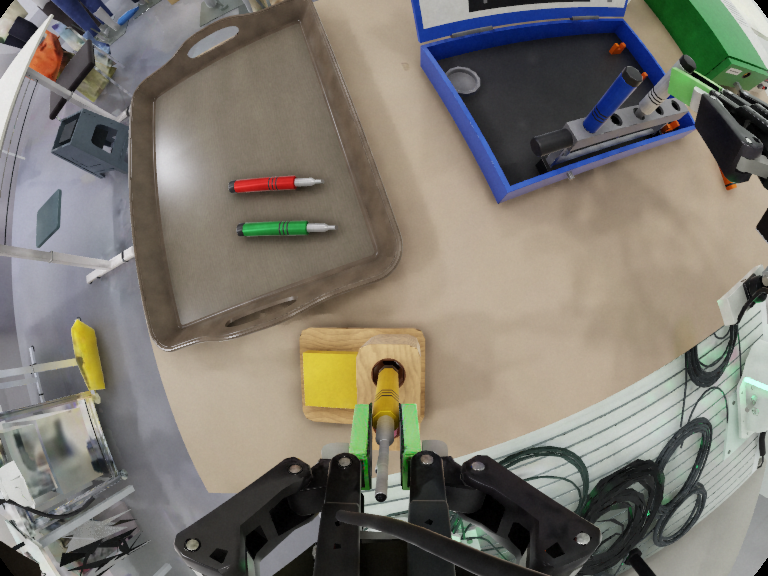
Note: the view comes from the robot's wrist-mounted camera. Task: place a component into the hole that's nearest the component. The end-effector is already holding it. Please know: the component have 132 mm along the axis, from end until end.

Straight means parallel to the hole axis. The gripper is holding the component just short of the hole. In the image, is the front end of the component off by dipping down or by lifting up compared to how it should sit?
up
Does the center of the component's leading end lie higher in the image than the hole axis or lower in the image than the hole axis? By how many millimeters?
1.9 mm higher
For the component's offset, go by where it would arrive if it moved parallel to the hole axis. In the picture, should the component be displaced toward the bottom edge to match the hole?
Yes
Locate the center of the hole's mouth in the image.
(388, 375)
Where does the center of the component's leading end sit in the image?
(388, 373)
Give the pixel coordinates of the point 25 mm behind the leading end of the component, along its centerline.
(387, 386)
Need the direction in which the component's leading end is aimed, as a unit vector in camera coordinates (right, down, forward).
[0.03, -0.06, 1.00]
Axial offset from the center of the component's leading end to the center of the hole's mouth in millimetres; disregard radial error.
Can't tell exactly from nearly end-on: about 0 to 22 mm. A side view would settle it.
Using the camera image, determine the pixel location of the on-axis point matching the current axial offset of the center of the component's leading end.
(388, 376)
